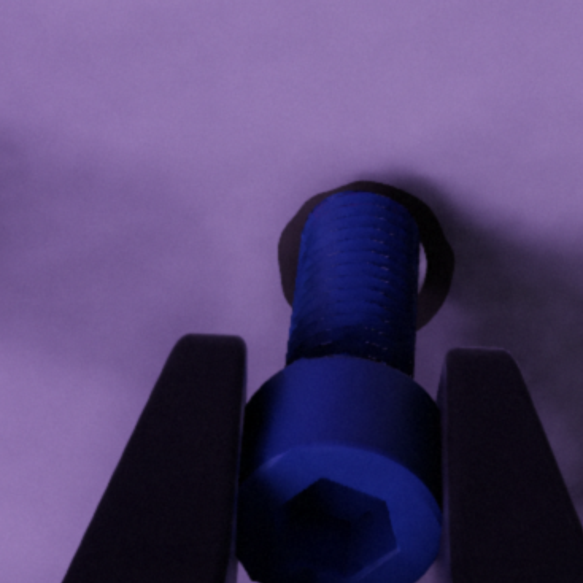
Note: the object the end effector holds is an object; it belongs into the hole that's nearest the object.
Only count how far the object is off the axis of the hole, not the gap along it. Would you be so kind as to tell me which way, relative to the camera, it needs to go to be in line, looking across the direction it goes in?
Away from the camera
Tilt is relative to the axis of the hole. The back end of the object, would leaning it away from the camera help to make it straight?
No
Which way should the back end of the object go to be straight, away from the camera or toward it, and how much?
Toward the camera, 11 degrees.
